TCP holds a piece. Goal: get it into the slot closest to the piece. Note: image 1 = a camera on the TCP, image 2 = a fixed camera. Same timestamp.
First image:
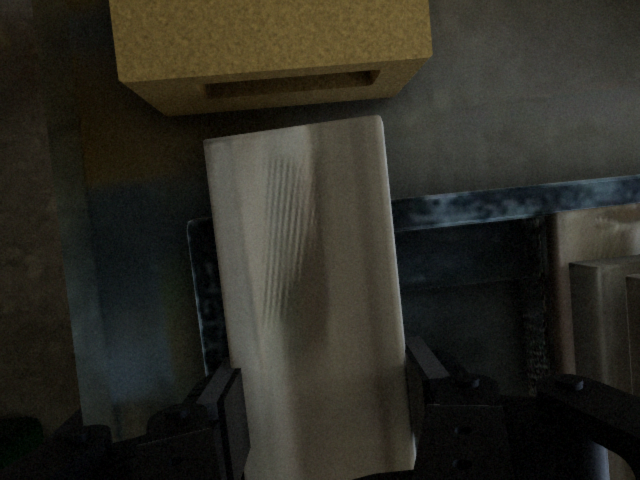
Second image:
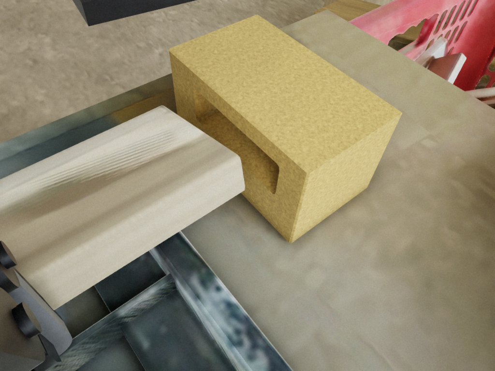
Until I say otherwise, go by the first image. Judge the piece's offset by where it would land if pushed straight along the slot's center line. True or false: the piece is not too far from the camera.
True
